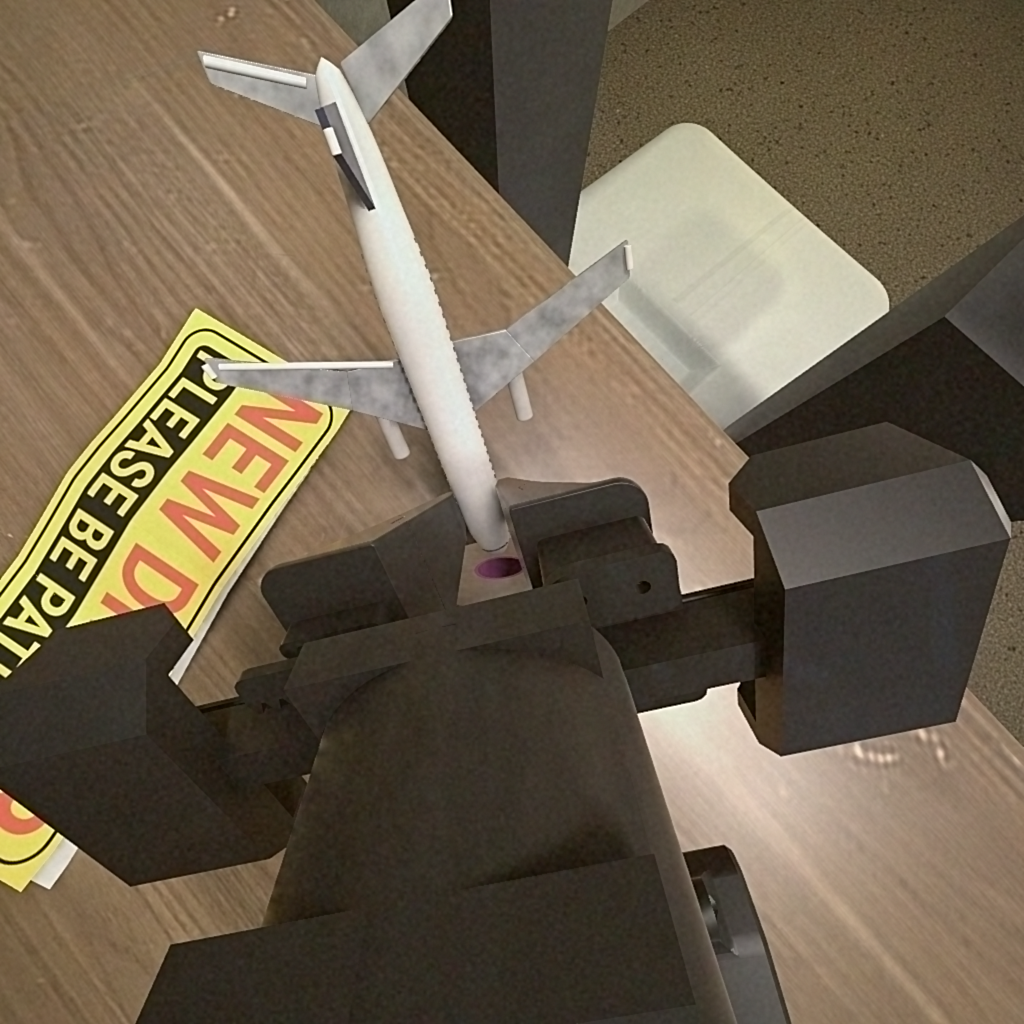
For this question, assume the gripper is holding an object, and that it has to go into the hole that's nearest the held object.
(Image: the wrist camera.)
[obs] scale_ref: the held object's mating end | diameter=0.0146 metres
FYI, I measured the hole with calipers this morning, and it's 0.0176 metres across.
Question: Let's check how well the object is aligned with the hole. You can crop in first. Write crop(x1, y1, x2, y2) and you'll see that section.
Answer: crop(380, 450, 580, 650)
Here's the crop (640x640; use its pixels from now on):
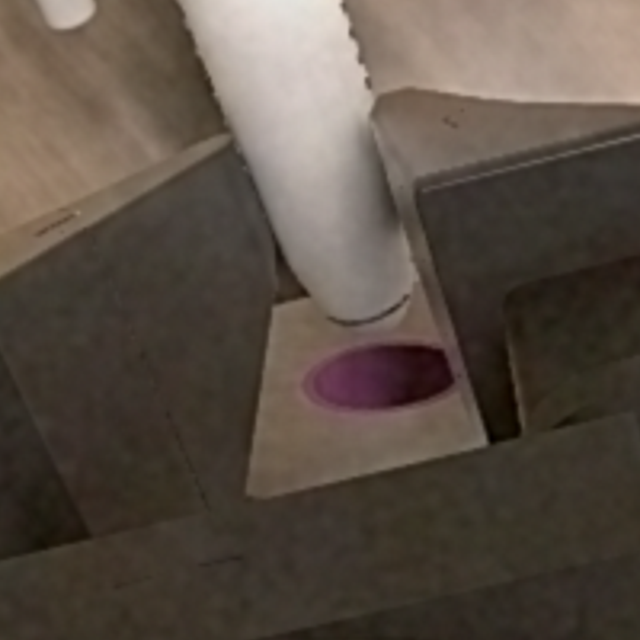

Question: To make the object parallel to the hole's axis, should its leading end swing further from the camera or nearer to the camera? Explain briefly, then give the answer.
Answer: If it were straight, the object would be seen about 67° from end-on
It's seen about 50° from end-on
Its tail end leans 67 - 50 = 17° nearer to the camera, so its leading end points further from the camera
=> Nearer

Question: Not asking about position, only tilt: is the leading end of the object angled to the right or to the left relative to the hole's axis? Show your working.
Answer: Leading end at (380, 328)
30 mm back along its center line: (305, 128)
If it were straight, that would be at (351, 86)
The difference has a component of 49.3 px to the left
At about 9.02 px/mm, that's 49.3 / 9.02 = 5.5 mm
Its tail end leans asin(5.5 / 30) = 11° that way, so its leading end points to the right
=> Right

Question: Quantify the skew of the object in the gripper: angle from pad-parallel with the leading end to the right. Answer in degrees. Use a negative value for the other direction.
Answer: 1

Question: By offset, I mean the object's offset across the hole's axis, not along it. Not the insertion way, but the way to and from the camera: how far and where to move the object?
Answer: 4.5 mm closer to the camera
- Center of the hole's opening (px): (387, 375)
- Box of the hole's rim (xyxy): [313, 344, 461, 408]
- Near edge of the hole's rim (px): (391, 408)
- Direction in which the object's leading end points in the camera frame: [0.25, 0.77, 0.58]
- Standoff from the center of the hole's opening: 4.1 mm
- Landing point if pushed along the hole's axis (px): (383, 360)
